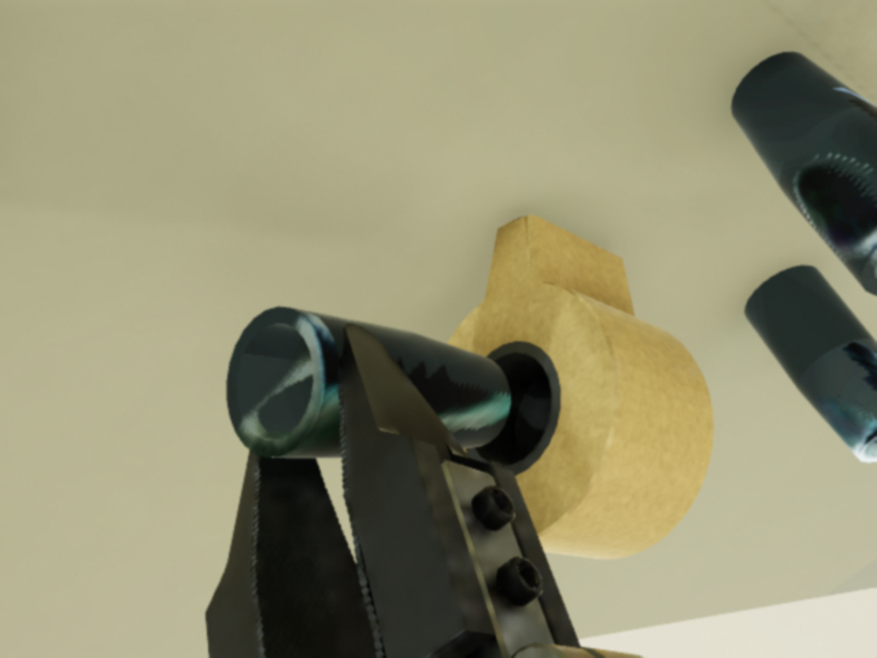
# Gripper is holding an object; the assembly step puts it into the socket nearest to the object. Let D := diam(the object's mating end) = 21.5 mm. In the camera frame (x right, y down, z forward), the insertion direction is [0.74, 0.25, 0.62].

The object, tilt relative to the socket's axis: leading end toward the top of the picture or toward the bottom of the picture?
up
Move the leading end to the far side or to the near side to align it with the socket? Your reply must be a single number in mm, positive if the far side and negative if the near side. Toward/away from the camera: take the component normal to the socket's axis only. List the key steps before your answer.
Leading end at (472, 400), socket at (507, 408)
Gap along the axis ≈ 7.8 mm
Pushed straight in, it lands at (499, 408)
Its miss has a component of 8.2 px to the far side
Scale that way ≈ 3.36 px/mm
Offset = 8.2 / 3.36 = 2.4 mm
Final answer: -2.4
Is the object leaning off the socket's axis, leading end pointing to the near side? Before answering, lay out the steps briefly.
If it were straight, the object would be seen about 48° from end-on
It's seen about 37° from end-on
Its back end leans 48 - 37 = 11° to the near side, so its leading end points to the far side
Final answer: no
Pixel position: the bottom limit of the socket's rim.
(492, 464)
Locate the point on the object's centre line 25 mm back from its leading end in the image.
(389, 392)
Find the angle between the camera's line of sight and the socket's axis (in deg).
46
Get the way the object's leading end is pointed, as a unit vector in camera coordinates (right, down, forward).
[0.63, 0.12, 0.77]
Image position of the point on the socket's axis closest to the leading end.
(480, 401)
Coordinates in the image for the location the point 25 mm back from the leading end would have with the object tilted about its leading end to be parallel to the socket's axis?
(375, 374)
